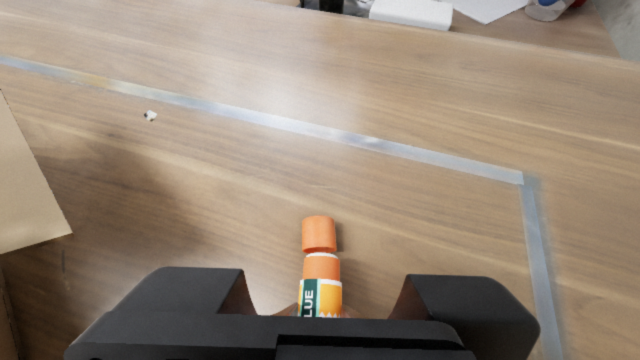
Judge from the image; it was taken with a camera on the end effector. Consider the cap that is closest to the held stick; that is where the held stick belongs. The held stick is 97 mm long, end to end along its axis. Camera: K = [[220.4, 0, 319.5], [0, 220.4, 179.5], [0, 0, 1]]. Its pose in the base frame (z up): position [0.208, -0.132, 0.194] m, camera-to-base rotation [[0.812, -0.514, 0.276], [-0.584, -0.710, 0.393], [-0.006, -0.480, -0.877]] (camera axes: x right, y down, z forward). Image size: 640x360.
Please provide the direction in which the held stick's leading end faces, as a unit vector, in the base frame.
[0.62, 0.78, -0.08]
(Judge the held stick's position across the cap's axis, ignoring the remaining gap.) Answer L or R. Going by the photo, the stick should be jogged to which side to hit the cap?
L
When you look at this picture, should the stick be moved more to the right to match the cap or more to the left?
left
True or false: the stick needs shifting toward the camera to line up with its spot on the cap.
False
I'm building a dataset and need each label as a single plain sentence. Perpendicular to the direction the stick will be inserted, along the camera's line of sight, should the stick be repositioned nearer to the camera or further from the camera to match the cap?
It should be repositioned further from the camera.
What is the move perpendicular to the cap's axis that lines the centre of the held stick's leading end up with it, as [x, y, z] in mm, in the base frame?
[-1.4, 1.0, -17.3]
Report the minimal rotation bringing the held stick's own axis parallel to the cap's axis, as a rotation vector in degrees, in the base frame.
[4, -3, 5]
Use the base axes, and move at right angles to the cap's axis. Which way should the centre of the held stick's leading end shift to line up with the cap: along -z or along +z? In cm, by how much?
Can't tell exactly from this view: probably between 2.10 cm -z and 0.40 cm -z. I'd look again from closer, or from another side.
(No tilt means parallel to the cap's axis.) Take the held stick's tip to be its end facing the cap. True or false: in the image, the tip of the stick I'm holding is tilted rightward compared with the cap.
True
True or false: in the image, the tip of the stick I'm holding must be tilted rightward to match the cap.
False
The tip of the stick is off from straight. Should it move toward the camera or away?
toward
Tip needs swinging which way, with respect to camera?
Toward the camera.
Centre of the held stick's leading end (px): (321, 256)
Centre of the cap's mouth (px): (319, 250)
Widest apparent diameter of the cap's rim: 32 px
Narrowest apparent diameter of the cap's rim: 6 px
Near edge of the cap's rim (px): (319, 247)
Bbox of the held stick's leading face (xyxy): [305, 252, 338, 260]
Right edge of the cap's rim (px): (335, 250)
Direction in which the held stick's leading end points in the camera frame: [0.05, -0.83, 0.55]
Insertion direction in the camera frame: [-0.03, -0.88, 0.48]
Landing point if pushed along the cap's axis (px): (321, 245)
